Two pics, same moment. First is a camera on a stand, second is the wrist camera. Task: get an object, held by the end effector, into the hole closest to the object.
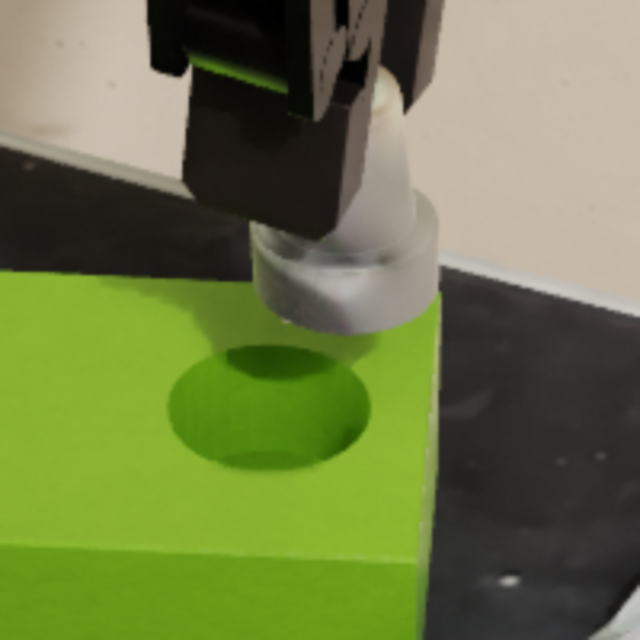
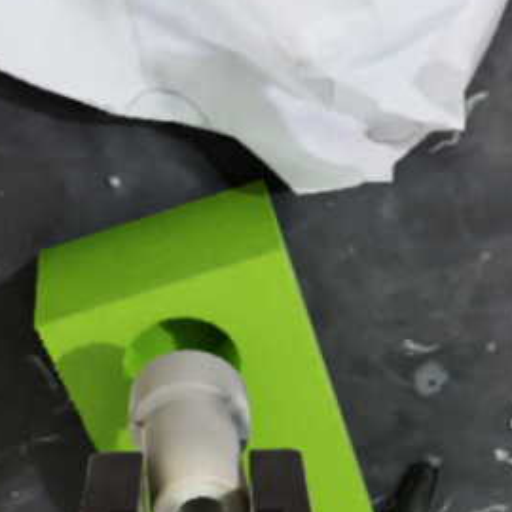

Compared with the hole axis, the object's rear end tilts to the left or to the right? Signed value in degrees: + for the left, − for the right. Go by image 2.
+4
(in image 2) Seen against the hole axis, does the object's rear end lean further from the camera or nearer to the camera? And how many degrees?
1° further
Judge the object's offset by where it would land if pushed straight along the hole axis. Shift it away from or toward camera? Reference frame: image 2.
Away
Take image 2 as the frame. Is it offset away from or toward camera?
Toward
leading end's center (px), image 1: [346, 284]
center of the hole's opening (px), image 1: [269, 407]
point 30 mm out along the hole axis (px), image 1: [267, 199]
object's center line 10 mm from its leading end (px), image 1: [347, 209]
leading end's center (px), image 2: [188, 396]
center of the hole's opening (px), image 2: [181, 367]
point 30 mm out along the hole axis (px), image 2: [192, 473]
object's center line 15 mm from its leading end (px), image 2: [188, 456]
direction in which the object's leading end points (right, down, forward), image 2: [0.01, -0.58, 0.81]
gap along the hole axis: 2.08 cm
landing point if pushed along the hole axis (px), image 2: [181, 327]
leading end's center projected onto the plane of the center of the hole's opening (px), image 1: [345, 427]
